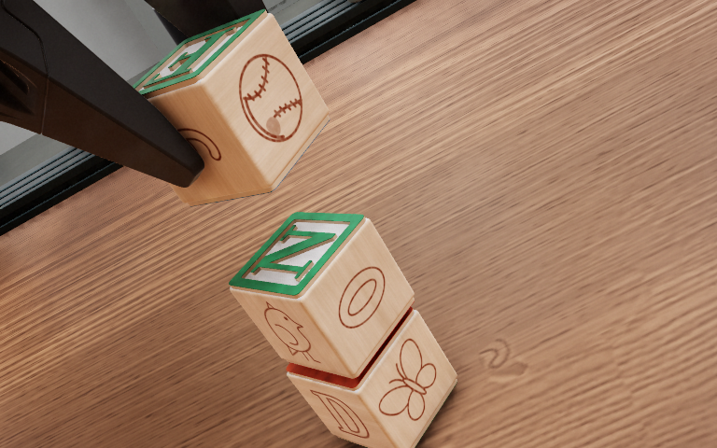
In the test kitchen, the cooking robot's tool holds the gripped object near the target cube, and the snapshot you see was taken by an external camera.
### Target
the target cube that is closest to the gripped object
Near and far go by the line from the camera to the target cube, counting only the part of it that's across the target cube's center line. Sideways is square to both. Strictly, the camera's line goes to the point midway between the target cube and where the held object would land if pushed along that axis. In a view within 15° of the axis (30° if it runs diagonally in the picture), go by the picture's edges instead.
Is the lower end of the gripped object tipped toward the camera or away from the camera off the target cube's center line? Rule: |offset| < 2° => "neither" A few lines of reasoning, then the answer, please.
If it were straight, the gripped object would be seen about 69° from end-on
It's seen about 70° from end-on
Its top leans 70 - 69 = 1° away from the camera, so its lower end points toward the camera
Answer: neither
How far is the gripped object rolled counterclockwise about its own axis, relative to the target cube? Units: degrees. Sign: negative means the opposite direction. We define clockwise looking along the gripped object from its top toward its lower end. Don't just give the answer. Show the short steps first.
Across its lower end, its midline runs from (227, 200) to (288, 127)
Matched to the target cube, that would run from (220, 201) to (296, 126)
So it's rolled about 11° counterclockwise
Answer: 11
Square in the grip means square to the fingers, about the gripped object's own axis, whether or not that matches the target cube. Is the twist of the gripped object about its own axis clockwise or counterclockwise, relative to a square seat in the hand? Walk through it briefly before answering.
Across its lower end, its midline runs from (227, 200) to (288, 127)
Square in the fingers, that would run from (219, 201) to (297, 125)
So it's rolled about 12° counterclockwise
Answer: Counterclockwise
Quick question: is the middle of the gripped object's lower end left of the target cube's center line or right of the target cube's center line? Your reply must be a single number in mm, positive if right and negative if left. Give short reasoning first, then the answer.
Lower end at (259, 162), target cube at (295, 249)
Gap along the axis ≈ 24.9 mm
Pushed straight on, it lands at (311, 239)
Its miss has a component of 19.4 px right
Scale that way ≈ 3.96 px/mm
Offset = 19.4 / 3.96 = 4.9 mm
Answer: 4.9
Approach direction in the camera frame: [0.46, 0.75, 0.47]
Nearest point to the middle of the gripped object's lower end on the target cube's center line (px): (242, 173)
